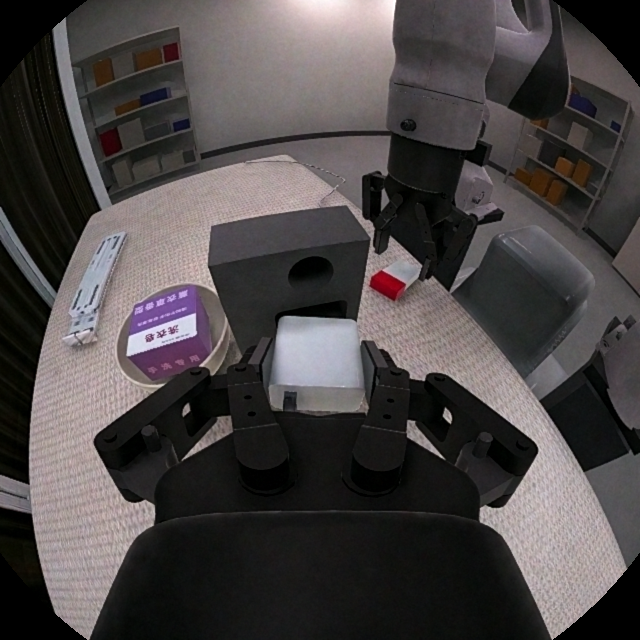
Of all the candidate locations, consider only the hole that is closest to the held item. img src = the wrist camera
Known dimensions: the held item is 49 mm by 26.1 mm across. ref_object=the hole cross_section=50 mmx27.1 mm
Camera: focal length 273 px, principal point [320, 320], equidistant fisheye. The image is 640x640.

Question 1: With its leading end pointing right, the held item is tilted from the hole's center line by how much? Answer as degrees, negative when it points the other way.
13
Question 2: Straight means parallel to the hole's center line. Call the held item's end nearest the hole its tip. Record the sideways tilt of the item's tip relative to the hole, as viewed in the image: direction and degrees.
Right, 13°
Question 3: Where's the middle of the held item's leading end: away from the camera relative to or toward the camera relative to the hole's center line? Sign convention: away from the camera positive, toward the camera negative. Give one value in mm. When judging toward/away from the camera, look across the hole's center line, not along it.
-4.7
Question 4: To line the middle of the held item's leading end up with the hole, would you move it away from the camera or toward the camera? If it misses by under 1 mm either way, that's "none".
Away
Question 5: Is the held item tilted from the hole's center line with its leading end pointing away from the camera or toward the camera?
Away
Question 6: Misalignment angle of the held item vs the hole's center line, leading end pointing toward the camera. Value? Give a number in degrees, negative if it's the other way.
-11
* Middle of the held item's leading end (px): [317, 332]
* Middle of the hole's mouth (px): [312, 318]
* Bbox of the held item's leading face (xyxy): [278, 314, 358, 347]
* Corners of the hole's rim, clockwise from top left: [273, 313], [348, 298], [345, 323], [278, 337]
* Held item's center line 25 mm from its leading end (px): [316, 363]
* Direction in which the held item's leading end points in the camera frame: [0.01, -0.69, 0.73]
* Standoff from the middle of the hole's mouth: 15.1 mm
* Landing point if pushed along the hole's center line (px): [311, 314]
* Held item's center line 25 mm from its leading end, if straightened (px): [328, 365]
